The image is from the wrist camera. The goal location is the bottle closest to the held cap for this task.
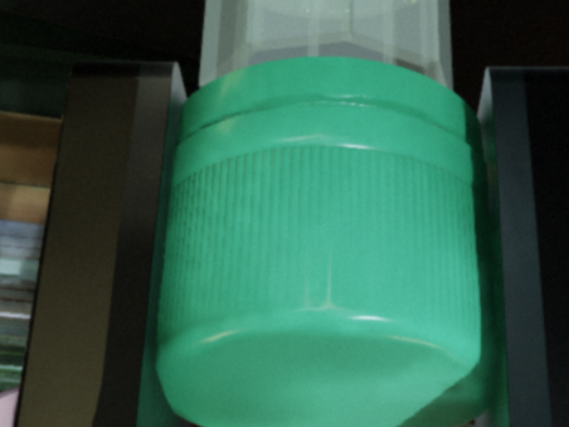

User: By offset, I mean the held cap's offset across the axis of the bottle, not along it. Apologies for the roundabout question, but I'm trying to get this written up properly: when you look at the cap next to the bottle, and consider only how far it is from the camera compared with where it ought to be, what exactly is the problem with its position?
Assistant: It's too far from the camera
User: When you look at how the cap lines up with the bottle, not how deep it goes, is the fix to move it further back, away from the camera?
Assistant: No
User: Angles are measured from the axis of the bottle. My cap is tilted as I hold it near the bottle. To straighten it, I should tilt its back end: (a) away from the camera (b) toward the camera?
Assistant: a
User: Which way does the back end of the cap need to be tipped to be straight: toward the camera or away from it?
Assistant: The back end needs to be tipped away from the camera.
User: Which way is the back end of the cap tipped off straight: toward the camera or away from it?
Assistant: The back end is tipped toward the camera.
